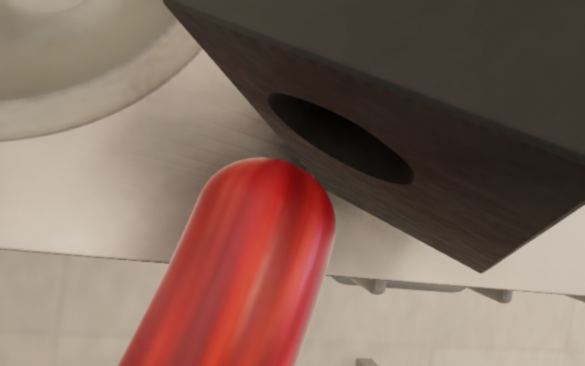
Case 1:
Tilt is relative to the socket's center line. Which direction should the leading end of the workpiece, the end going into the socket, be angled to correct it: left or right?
right
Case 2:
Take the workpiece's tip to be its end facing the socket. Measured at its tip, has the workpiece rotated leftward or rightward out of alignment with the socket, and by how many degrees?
Leftward, 3°
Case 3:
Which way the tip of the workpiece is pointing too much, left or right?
It points too much to the left.
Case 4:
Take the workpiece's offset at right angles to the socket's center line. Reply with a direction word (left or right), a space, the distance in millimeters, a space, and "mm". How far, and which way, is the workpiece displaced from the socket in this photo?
left 3.6 mm
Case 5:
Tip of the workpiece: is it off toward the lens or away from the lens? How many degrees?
Away from the lens, 10°
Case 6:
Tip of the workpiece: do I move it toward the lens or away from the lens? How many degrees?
Toward the lens, 10°
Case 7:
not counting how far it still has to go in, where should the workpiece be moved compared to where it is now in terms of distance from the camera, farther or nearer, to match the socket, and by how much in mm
nearer, 9.9 mm
